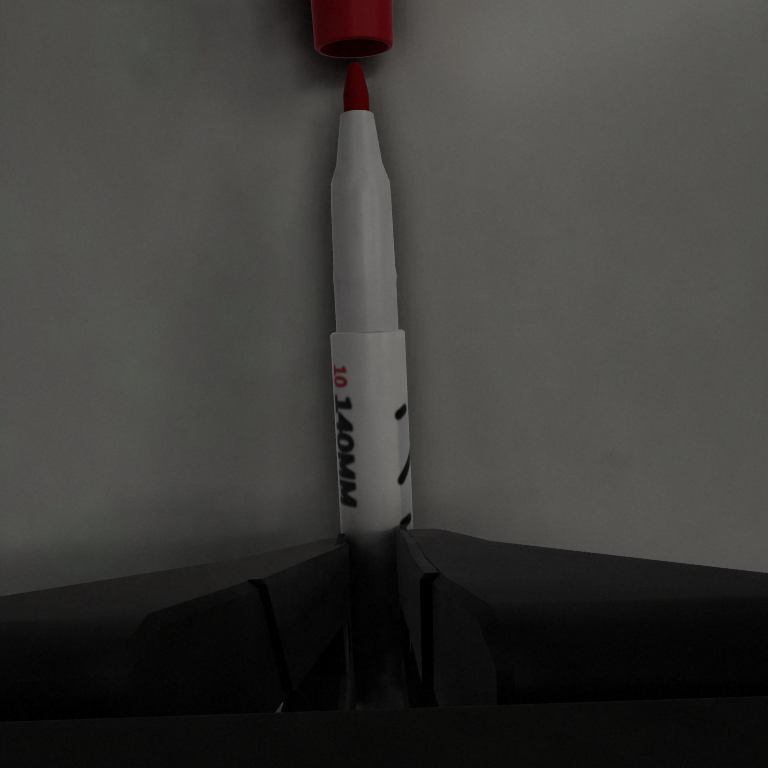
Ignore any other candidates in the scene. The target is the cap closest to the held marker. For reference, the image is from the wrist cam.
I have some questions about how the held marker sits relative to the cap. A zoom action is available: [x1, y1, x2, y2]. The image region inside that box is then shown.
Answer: [170, 20, 470, 320]
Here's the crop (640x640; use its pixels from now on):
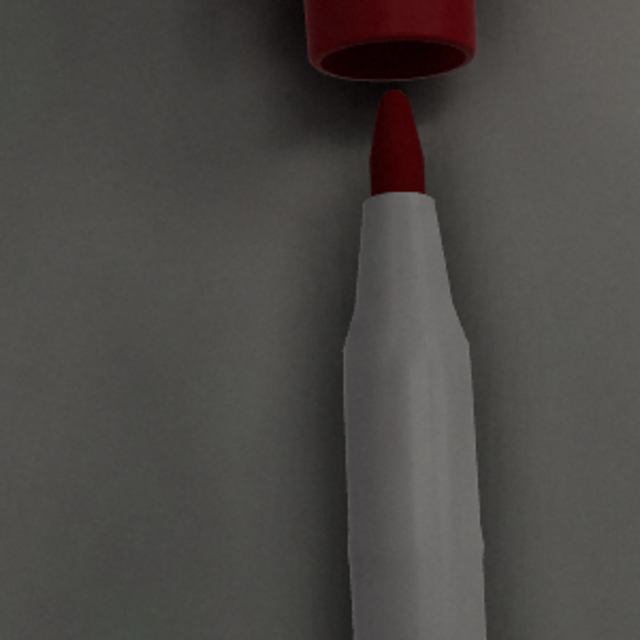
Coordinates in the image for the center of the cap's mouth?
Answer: [393, 60]
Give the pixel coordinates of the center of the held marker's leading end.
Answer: [393, 90]
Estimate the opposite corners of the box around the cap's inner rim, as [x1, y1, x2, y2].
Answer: [322, 40, 465, 79]
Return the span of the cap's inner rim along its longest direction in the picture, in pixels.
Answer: 144 px
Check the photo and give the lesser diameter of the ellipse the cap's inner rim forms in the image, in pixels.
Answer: 38 px
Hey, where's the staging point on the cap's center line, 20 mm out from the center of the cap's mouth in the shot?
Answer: [411, 380]
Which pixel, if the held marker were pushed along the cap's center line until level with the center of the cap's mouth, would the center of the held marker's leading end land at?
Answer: [390, 36]
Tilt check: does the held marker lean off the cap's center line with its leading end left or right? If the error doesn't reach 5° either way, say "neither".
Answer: neither
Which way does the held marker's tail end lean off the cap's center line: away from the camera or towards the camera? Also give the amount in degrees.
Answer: Towards, 7°
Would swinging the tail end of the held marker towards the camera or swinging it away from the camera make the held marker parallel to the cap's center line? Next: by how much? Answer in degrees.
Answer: Away, 7°
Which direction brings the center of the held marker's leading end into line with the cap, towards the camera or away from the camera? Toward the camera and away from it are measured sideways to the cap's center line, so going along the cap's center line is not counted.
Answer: Away
